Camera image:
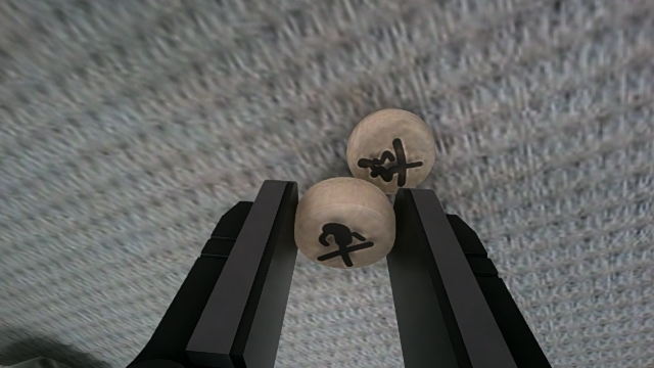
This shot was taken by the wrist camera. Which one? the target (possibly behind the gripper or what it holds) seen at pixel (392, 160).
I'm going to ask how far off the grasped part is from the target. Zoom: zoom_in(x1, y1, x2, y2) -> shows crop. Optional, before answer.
zoom_in(230, 80, 480, 330)
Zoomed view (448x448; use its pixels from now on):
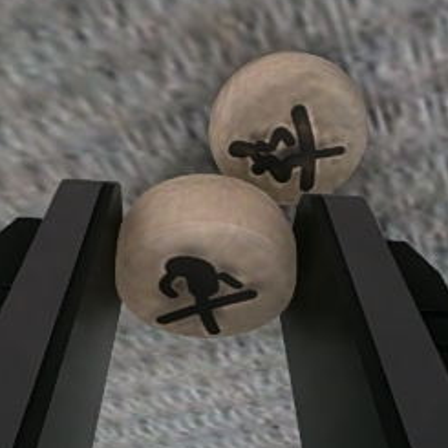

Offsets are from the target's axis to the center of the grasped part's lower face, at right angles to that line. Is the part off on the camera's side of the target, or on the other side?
the other side

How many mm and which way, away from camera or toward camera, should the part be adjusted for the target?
6.6 mm toward the camera.

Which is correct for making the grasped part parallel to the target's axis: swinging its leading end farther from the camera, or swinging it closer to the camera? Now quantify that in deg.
9.8 degrees farther

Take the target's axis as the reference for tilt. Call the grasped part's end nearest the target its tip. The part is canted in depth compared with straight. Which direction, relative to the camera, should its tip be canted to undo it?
Away from the camera

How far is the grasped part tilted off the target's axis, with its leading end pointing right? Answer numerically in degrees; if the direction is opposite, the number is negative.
1.7

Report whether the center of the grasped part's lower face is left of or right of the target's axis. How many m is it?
0.0143 m left

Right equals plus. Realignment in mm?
14.3 mm

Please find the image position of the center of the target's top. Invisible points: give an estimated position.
(290, 145)

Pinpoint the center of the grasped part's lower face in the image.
(204, 232)

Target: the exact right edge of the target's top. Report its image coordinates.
(370, 133)

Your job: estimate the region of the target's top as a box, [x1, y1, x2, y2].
[214, 70, 369, 208]

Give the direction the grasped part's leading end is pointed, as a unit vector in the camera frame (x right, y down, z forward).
[0.06, -0.65, 0.75]

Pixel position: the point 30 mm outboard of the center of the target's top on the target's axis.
(332, 274)

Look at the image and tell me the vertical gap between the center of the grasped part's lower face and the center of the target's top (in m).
0.0111

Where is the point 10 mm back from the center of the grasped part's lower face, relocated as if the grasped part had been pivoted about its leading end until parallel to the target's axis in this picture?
(204, 278)

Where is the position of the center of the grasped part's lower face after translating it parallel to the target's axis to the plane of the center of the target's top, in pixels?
(205, 192)

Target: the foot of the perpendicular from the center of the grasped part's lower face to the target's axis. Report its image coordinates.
(301, 181)
